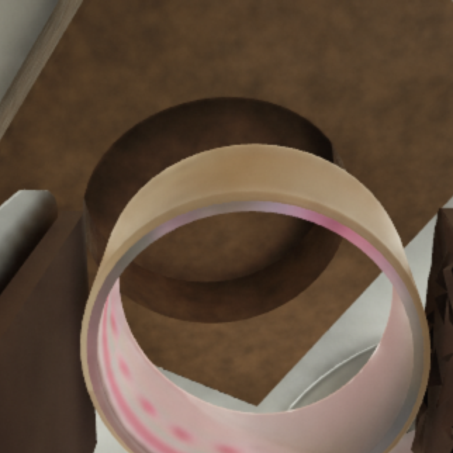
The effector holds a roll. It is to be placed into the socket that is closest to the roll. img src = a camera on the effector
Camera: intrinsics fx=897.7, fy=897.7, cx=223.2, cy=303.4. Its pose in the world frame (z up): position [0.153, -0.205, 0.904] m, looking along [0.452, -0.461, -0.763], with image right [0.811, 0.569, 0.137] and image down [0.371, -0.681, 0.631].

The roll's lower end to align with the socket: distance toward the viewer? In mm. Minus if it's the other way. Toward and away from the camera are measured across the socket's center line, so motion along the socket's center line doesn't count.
-10.6
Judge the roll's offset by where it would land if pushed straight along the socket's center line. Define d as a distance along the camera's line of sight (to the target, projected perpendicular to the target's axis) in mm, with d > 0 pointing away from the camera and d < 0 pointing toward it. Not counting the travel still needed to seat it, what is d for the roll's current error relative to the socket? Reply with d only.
-10.6
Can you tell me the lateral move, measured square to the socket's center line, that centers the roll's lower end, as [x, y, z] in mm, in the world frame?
[6.3, -8.8, 0.0]
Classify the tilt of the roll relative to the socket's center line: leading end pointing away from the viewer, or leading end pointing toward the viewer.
away
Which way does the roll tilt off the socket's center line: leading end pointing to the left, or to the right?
right
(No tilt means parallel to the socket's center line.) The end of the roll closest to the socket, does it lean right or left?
It leans right.
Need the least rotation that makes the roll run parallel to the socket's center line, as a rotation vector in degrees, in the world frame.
[8, 18, 0]
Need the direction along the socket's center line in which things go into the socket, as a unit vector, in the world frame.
[0.00, 0.00, -1.00]
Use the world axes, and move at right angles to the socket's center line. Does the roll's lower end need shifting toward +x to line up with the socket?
yes
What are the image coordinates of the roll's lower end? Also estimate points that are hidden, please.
(253, 294)
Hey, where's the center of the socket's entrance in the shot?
(217, 221)
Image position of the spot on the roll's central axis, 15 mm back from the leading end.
(251, 359)
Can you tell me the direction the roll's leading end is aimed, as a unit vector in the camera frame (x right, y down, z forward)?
[0.04, -0.39, 0.92]
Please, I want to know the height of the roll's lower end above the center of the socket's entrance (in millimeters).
29.6 mm
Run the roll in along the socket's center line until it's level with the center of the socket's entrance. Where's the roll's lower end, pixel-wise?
(216, 152)
